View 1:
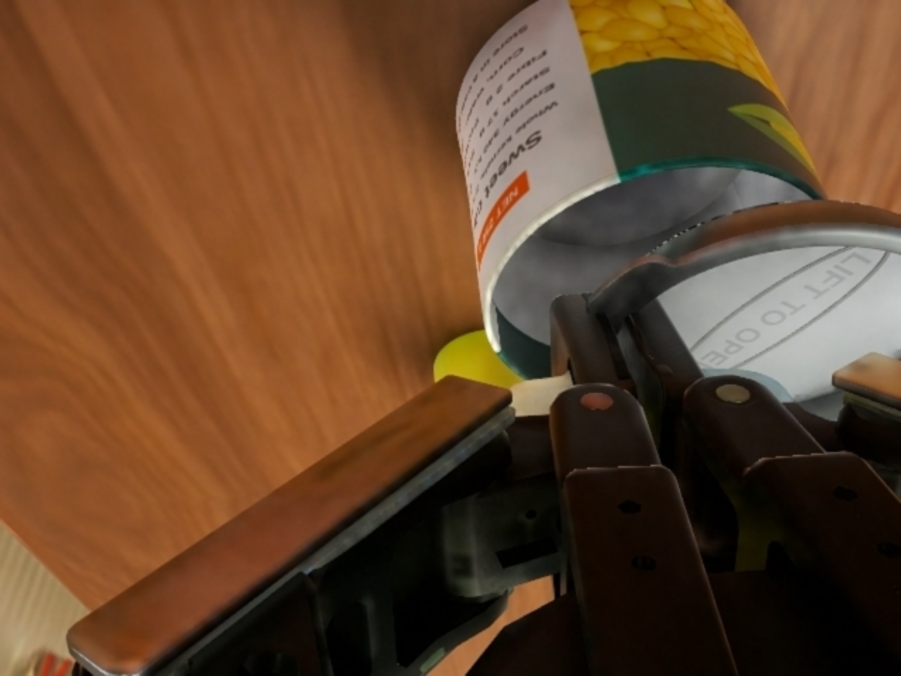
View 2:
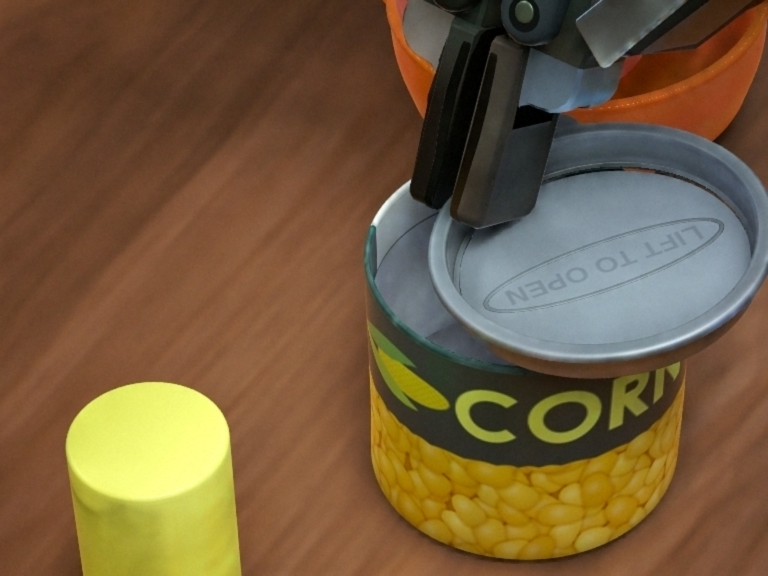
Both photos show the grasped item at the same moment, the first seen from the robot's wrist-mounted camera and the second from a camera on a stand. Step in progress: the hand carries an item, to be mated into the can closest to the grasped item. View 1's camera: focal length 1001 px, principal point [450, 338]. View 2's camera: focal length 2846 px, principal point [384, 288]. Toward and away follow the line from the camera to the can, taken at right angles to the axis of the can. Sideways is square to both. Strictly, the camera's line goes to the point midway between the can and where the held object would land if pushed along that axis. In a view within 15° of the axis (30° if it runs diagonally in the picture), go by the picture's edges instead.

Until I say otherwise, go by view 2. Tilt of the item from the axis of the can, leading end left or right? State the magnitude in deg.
Right, 6.7 deg
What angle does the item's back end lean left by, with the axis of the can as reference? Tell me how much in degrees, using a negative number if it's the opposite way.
+6.7
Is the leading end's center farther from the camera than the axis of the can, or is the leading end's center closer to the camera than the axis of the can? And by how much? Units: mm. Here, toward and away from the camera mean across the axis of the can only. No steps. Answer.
Closer, 10.0 mm
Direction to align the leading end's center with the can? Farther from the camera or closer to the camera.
Farther
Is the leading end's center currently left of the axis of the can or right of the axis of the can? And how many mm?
Right, 14.8 mm
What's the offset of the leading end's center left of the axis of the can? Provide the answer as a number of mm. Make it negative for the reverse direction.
-14.8
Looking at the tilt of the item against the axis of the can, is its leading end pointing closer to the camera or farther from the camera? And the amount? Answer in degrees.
Closer, 0.8 deg
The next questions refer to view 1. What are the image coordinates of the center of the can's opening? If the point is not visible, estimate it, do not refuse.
[664, 299]
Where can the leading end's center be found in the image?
[770, 314]
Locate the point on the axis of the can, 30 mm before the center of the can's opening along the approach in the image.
[705, 438]
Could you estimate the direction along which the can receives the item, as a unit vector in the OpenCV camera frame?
[-0.09, -0.77, 0.63]
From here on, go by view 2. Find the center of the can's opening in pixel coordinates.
[528, 254]
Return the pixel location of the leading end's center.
[604, 271]
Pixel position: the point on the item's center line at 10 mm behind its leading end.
[600, 232]
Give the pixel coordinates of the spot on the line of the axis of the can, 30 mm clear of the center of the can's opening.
[530, 137]
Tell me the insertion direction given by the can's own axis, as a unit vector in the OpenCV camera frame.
[0.02, 0.73, 0.68]
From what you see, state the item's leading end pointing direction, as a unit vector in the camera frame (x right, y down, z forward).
[0.14, 0.74, 0.66]
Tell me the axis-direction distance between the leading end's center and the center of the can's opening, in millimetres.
5.3 mm
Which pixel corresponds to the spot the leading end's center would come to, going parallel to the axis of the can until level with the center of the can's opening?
[603, 291]
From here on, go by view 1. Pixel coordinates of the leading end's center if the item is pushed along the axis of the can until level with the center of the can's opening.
[761, 292]
